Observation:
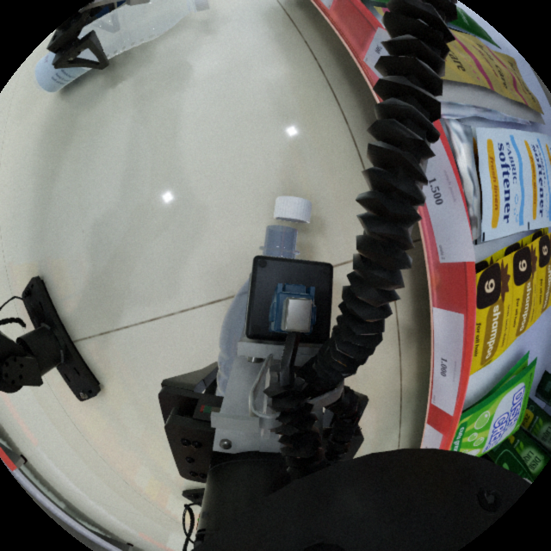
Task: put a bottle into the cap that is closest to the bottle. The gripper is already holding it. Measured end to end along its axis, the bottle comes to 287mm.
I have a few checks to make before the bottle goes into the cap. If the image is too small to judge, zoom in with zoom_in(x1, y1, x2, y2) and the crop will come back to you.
zoom_in(230, 160, 330, 260)
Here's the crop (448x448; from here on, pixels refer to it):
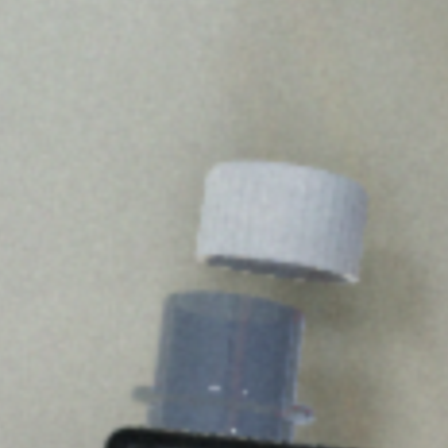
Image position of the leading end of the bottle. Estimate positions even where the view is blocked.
(233,308)
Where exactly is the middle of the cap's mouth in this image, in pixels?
(276,269)
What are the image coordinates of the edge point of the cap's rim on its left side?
(202,259)
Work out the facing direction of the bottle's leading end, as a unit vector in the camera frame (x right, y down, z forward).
[0.12, -0.99, 0.00]
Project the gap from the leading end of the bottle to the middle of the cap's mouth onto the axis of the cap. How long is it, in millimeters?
8.7 mm
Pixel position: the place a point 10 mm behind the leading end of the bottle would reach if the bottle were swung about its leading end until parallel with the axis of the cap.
(225,364)
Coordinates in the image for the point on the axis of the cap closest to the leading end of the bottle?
(270,316)
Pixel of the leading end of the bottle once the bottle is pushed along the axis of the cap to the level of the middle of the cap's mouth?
(240,260)
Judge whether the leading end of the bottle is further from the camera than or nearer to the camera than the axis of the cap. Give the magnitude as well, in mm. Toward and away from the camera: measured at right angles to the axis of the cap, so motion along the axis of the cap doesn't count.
Hard to tell from this view: probably between 29.0 mm nearer and 0.0 mm. I'd look again from closer, or from another side.
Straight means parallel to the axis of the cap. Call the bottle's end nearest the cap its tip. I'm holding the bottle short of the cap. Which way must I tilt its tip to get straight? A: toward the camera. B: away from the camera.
A
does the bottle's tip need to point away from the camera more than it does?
no
